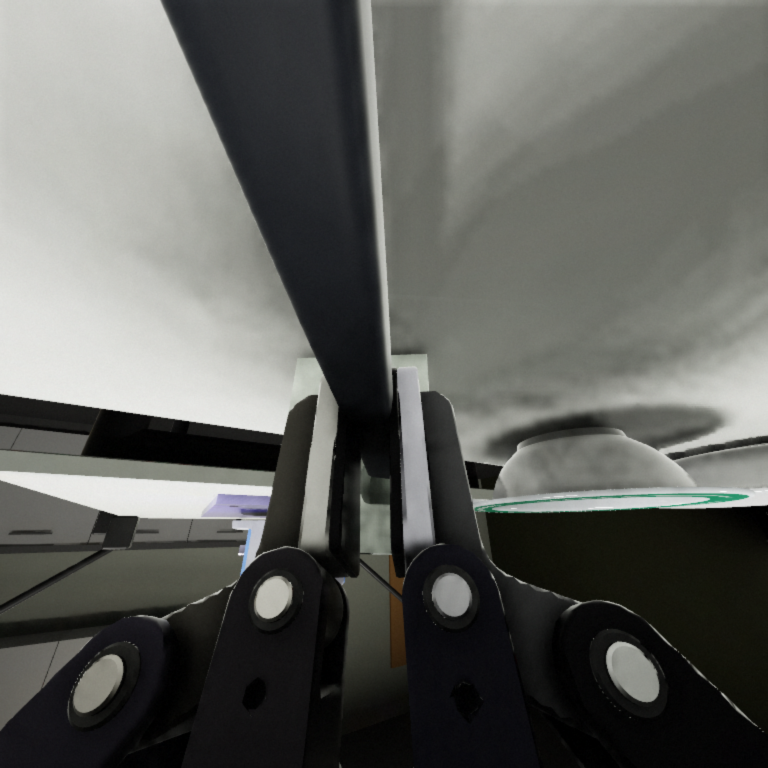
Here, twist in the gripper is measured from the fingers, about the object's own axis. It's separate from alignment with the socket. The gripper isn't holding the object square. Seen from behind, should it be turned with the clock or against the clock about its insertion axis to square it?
It should be turned against the clock.
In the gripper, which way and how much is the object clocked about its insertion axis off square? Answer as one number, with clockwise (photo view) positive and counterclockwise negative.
8.0°
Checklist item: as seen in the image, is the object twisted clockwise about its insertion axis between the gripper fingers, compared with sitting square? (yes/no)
Yes
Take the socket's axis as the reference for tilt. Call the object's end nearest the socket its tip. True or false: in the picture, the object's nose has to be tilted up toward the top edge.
True
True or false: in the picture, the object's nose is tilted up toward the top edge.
False
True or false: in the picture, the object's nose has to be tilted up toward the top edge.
True
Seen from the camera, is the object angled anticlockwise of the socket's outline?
No
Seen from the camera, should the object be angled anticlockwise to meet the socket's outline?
Yes
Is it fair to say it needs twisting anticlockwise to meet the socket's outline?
Yes
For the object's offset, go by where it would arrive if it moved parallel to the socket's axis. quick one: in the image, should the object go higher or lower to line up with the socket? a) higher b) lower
b
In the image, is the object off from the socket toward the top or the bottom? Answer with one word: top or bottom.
top
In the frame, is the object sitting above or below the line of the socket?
Above
